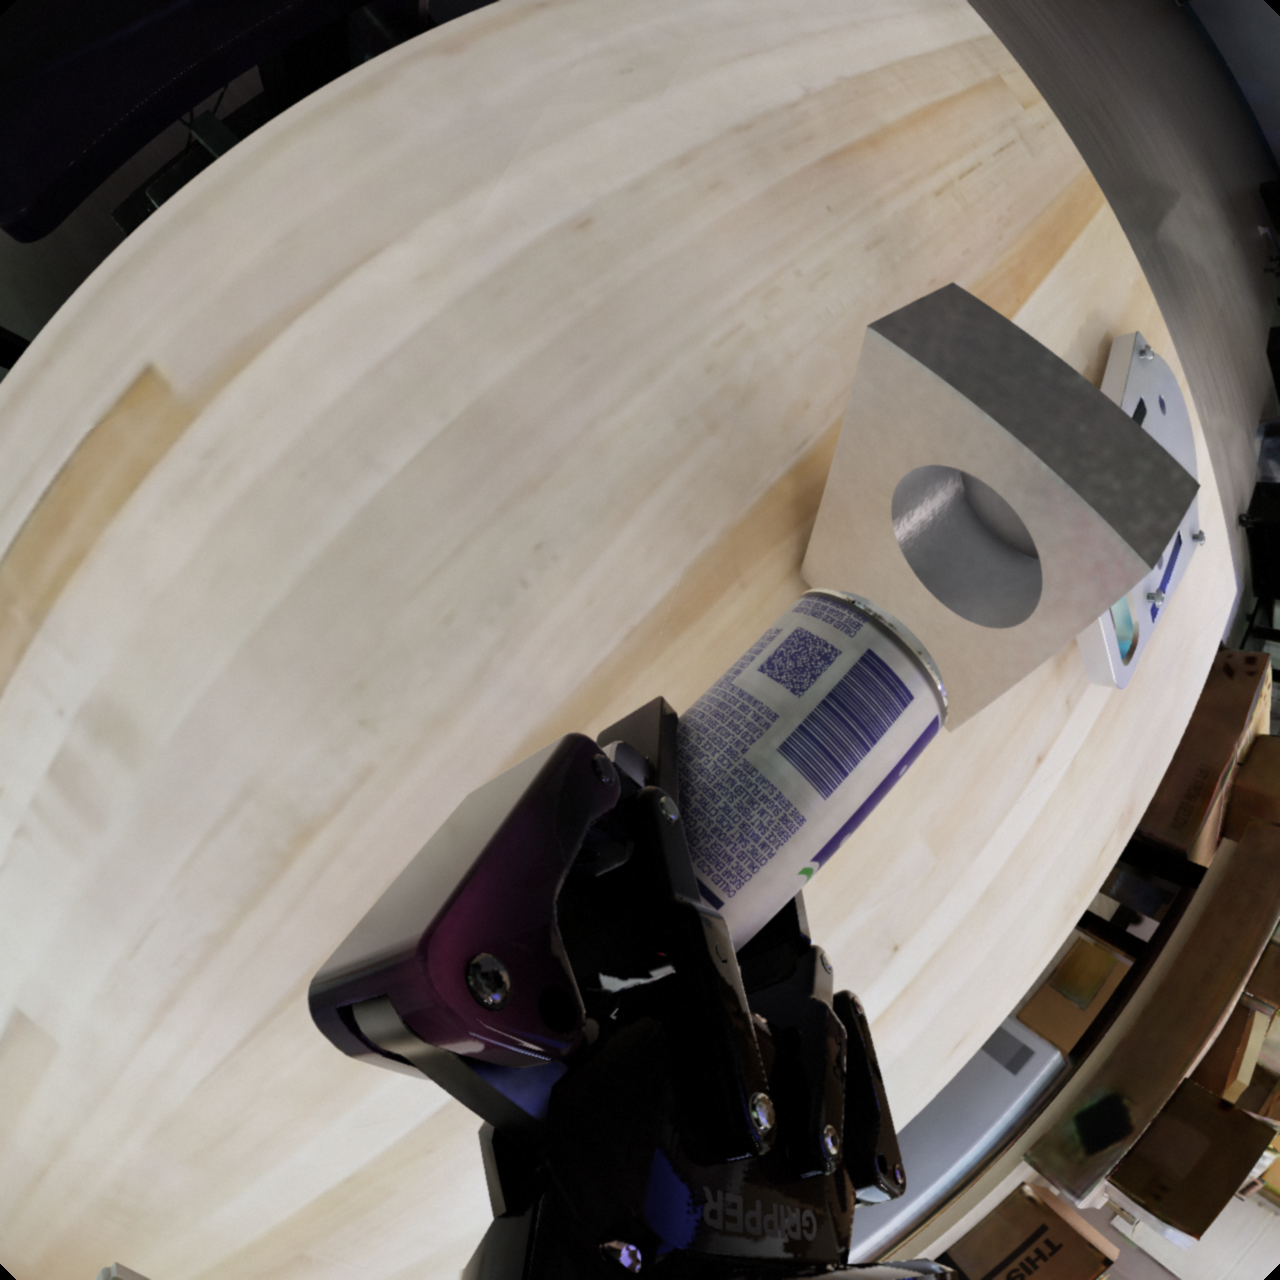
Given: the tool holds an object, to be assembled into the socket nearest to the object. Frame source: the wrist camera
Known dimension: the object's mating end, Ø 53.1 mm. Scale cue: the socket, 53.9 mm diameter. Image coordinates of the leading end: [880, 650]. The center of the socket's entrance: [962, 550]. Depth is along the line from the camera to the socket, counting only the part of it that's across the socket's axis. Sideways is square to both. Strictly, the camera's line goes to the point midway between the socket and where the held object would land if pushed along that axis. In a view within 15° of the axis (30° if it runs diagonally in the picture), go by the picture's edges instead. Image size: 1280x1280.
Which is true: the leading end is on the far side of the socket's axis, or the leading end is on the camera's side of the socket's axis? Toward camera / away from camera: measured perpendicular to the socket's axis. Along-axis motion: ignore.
far side

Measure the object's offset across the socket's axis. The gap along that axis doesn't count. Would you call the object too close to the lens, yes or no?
No

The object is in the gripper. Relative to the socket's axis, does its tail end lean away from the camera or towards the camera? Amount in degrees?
4° away

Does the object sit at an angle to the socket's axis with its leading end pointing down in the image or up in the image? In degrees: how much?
6° up

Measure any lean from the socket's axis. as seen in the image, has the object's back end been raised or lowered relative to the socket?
it's been lowered.

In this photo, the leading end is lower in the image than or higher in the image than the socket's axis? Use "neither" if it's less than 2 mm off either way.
lower

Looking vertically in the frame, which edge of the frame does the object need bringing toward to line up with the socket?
The top edge
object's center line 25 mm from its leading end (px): [822, 715]
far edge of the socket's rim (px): [925, 587]
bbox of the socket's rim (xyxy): [891, 465, 1042, 628]
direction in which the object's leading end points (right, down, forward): [0.72, -0.68, 0.15]
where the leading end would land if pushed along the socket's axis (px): [956, 579]
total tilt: 7°
